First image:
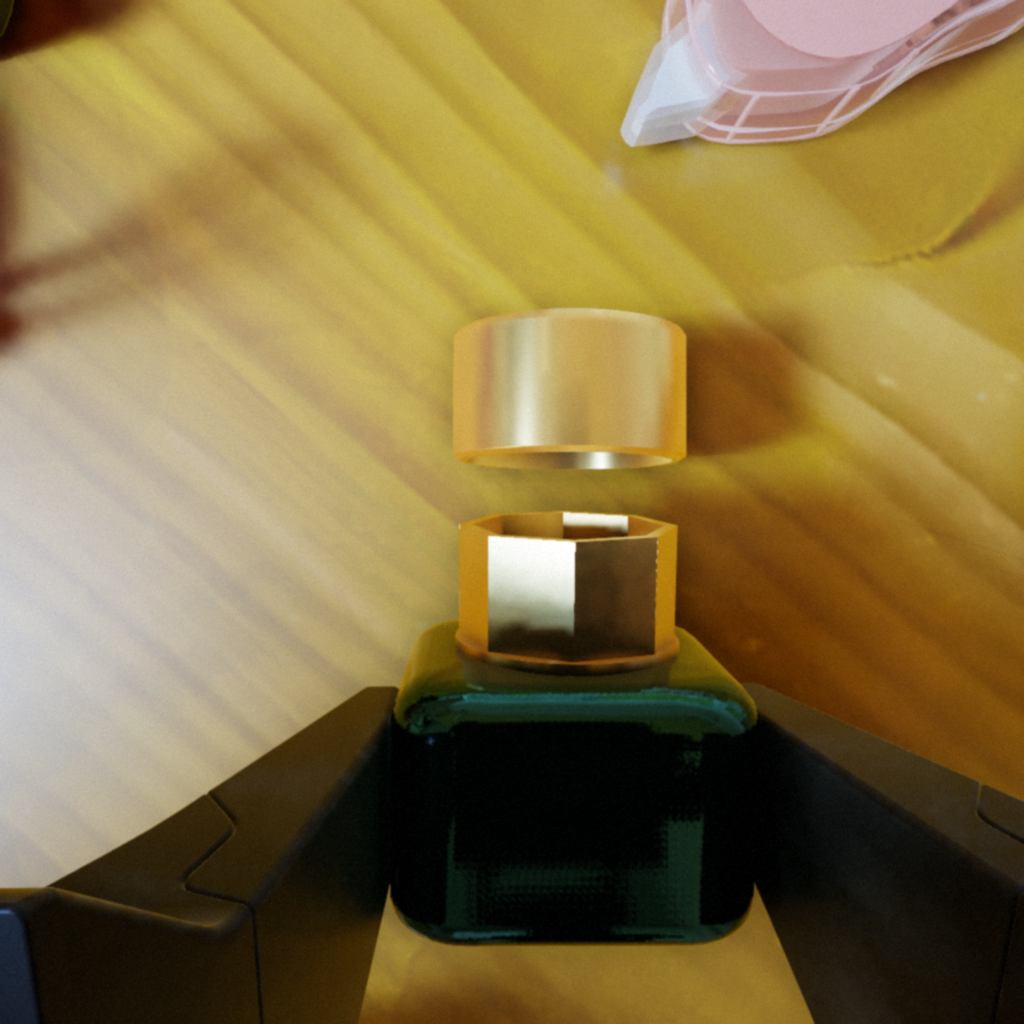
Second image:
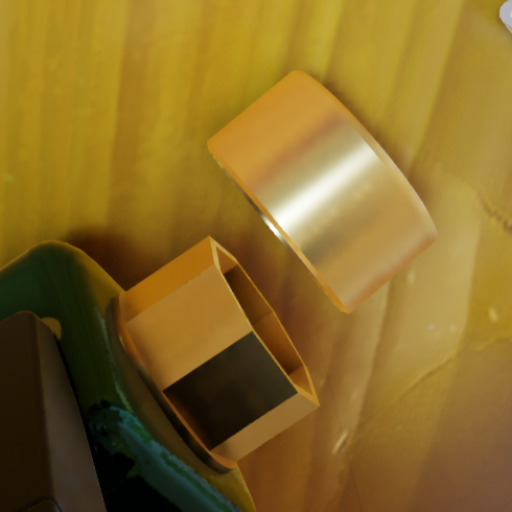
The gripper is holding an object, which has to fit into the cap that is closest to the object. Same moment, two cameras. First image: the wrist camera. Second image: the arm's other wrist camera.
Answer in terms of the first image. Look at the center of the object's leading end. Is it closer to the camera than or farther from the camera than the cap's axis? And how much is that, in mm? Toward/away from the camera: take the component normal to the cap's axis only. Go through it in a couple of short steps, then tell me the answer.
The first image: leading end at [568, 521], cap at [568, 461]
The second image: leading end at [266, 318], cap at [274, 229]
Let g be the gap along the axis, d the offset away from the first image's camera, and s the offset to the right in the first image
s ≈ 0.0 mm
In the first image it looks 7.1 mm out along the axis: 1.0 g + 0.08 d = 7.1
In the second image it looks 8.0 mm across the axis (down is positive): -0.63 d + 0.77 s = 8.0
Solving: g = 8.1 mm, d = -12.7 mm
Answer: 12.7 mm closer

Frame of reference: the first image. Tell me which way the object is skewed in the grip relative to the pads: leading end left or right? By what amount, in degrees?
1 degree right

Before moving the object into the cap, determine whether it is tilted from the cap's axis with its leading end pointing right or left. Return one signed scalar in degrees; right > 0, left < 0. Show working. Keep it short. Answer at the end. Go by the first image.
Leading end at [568, 521]
30 mm back along its center line: [562, 768]
If it were straight, that would be at [567, 779]
The difference has a component of 4.5 px left
At about 8.45 px/mm, that's 4.5 / 8.45 = 0.5 mm
Its back end leans asin(0.5 / 30) = 1° that way, so its leading end points right
Answer: +1

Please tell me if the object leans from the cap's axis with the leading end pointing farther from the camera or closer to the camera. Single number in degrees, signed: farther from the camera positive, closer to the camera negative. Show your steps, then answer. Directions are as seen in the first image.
If it were straight, the object would be seen about 89° from end-on
It's seen about 96° from end-on
Its back end leans 96 - 89 = 7° farther from the camera, so its leading end points closer to the camera
Answer: -7
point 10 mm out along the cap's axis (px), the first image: [568, 537]
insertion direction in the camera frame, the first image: [0.01, -1.00, 0.03]
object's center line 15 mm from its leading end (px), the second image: [169, 384]
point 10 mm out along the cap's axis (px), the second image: [217, 276]
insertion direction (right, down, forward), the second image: [0.77, -0.63, 0.07]
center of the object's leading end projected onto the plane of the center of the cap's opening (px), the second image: [315, 277]
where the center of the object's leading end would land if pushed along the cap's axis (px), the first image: [568, 452]

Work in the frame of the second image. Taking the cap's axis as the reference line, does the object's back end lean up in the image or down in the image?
up

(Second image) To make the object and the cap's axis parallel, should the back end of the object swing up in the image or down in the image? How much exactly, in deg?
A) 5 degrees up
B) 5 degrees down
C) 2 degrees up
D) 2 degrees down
B
